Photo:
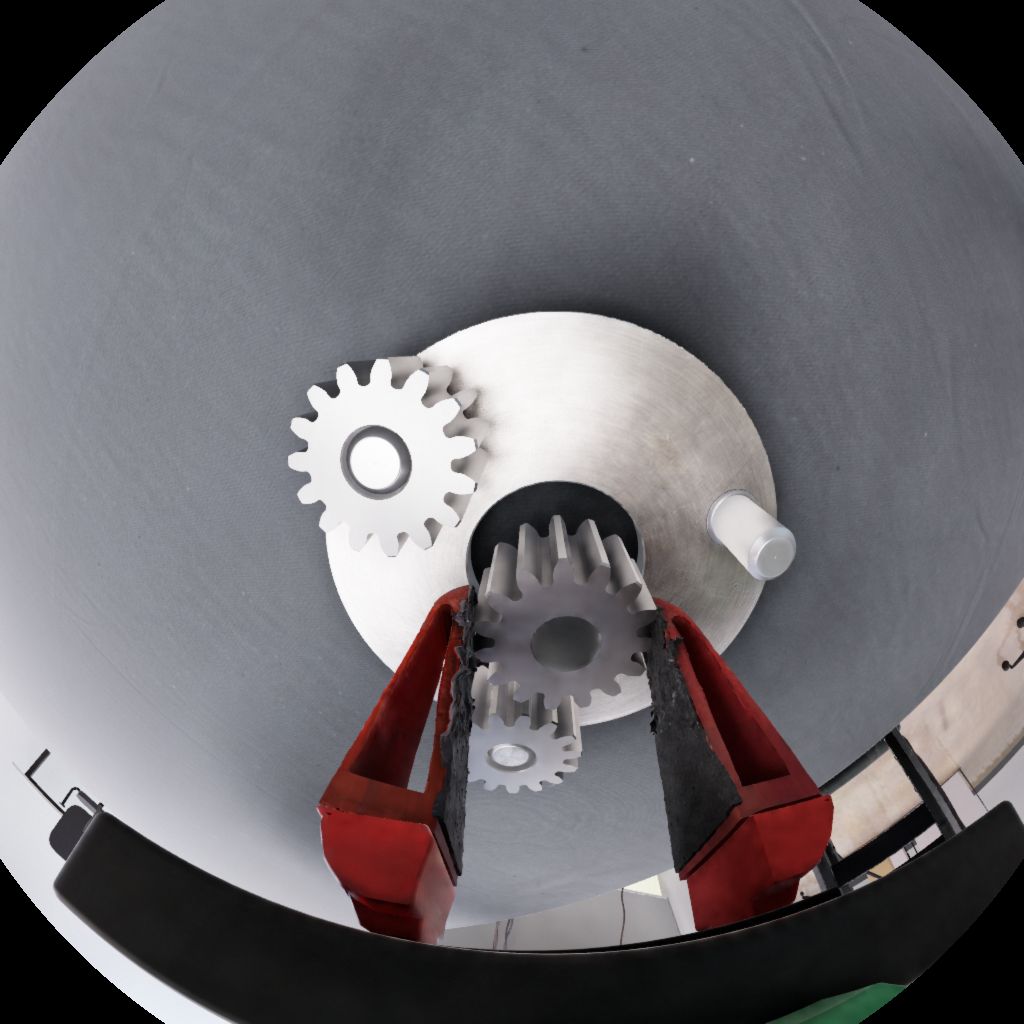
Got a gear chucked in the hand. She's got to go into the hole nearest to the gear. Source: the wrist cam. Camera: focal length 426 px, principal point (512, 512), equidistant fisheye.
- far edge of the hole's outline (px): (563, 638)
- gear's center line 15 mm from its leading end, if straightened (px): (563, 619)
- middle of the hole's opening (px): (556, 568)
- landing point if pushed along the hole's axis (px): (559, 576)
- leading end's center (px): (560, 588)
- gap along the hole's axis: 6.6 mm
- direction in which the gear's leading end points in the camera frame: [0.05, -0.34, 0.94]

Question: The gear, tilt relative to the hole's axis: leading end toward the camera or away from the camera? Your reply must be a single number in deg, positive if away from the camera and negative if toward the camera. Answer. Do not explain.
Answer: 1

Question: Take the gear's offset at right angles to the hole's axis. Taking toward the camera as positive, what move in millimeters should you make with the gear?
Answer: 2.7 mm

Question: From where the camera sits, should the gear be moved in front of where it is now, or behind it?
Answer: in front
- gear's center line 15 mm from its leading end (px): (563, 619)

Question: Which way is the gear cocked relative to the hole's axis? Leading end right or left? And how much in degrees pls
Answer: 0°
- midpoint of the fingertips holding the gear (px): (563, 616)
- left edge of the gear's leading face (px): (483, 595)
